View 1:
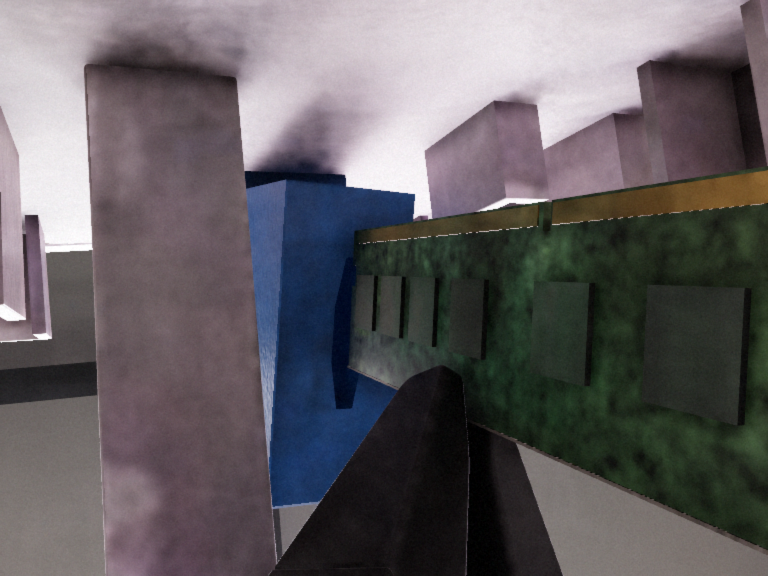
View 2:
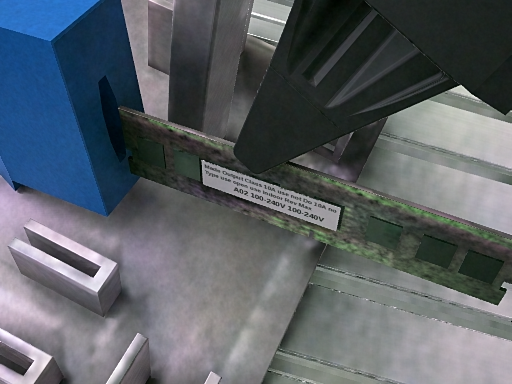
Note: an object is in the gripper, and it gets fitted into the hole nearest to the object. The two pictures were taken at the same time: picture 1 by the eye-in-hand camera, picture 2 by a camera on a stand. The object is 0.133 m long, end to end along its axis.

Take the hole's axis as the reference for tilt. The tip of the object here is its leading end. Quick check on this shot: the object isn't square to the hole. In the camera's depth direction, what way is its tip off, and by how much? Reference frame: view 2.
Toward the camera, 4°
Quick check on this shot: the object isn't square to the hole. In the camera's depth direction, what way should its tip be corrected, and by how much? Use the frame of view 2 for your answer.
Away from the camera, 4°
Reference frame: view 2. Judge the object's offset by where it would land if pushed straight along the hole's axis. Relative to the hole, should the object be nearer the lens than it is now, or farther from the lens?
Nearer
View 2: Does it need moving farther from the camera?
No.
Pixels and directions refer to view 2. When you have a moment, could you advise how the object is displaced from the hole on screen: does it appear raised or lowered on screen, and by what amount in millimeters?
Lowered, 5.1 mm
